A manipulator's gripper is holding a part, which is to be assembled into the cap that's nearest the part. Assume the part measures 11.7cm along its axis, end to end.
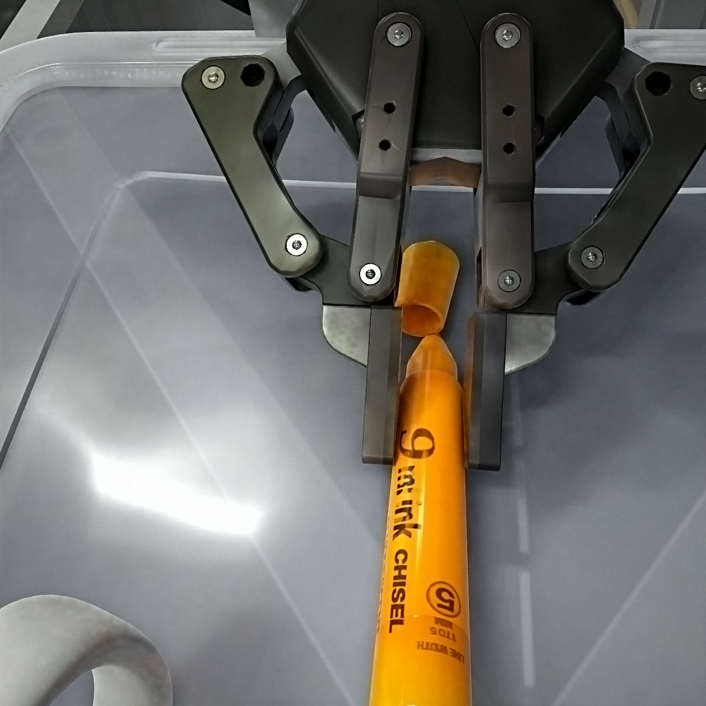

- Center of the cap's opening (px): (417, 320)
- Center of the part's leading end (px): (431, 334)
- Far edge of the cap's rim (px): (415, 334)
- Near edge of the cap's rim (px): (420, 305)
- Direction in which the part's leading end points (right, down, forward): [0.10, -0.63, 0.77]
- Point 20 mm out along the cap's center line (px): (406, 372)
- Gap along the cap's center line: 4 mm
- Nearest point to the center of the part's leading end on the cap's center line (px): (415, 330)
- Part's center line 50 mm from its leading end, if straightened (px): (401, 482)
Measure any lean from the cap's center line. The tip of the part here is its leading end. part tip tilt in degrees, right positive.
-6
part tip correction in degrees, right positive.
6
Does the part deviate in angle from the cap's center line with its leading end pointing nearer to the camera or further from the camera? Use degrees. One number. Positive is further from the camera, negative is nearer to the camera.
13
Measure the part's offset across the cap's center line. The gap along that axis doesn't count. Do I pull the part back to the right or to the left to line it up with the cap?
left
